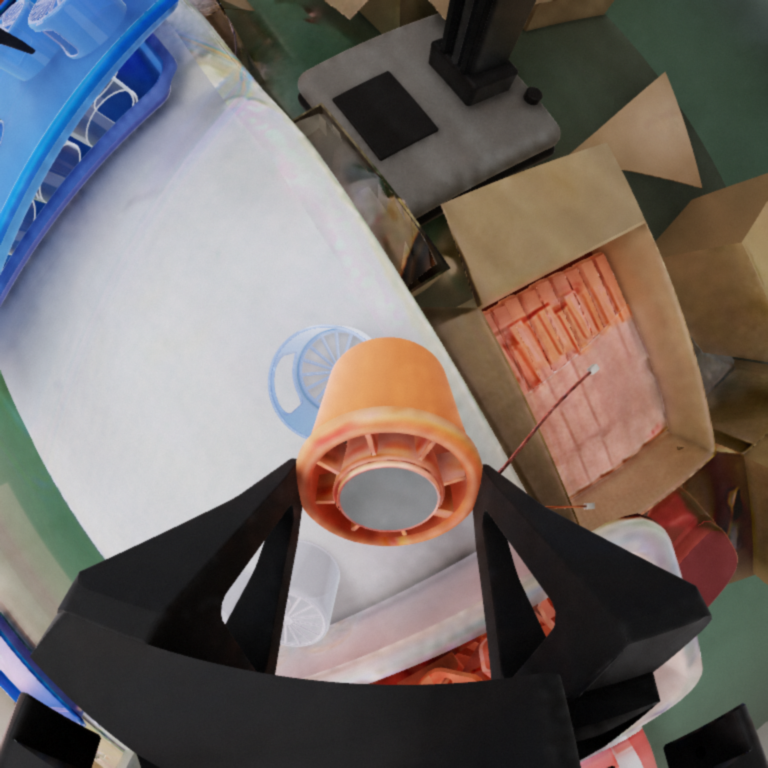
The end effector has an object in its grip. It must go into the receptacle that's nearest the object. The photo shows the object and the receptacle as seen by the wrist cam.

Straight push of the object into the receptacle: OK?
Not yet. Swing the object's tail end 23 degrees up in the image, pivoting on its leading end. Shift the object 28.8 mm left. Then push it straight in.
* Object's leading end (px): [388, 391]
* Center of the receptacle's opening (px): [325, 385]
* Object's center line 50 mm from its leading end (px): [388, 480]
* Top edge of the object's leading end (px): [388, 336]
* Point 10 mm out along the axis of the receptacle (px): [321, 389]
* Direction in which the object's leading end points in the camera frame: [0.00, -0.53, 0.85]
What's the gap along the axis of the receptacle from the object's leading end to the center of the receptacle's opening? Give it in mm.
Hard to tell when looking along the axis: roughly 13 to 32 mm. A look from the side would help.
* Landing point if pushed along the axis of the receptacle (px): [388, 384]
